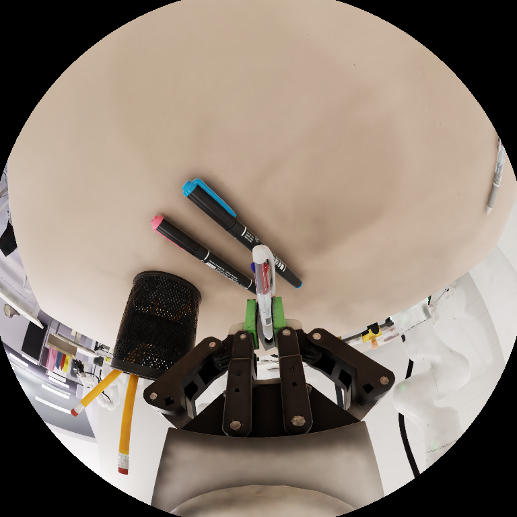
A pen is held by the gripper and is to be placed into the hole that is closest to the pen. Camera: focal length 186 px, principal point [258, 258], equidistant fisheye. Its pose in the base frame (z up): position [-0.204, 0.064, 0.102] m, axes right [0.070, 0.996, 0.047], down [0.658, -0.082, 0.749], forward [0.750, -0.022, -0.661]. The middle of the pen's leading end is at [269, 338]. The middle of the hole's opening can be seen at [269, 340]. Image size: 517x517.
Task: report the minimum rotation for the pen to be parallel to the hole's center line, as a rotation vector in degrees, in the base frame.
[0, 27, -1]
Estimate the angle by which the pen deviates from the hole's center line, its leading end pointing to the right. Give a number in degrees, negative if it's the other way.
3
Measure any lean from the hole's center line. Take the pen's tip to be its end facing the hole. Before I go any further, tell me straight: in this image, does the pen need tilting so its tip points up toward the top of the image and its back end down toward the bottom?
Yes
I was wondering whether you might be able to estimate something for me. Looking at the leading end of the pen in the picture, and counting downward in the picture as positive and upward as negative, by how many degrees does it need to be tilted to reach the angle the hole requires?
-26°
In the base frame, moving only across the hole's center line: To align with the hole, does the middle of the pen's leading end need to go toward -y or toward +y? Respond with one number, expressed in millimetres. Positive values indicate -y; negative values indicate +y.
0.3
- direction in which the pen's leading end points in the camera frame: [0.09, 0.70, 0.71]
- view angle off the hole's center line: 8 deg
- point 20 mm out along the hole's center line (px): [269, 343]
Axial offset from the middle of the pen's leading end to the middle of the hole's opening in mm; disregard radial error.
Can't tell exactly when looking along the axis: roughly 0 to 22 mm. A side view would help.
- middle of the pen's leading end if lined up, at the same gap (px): [269, 341]
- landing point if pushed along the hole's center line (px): [269, 338]
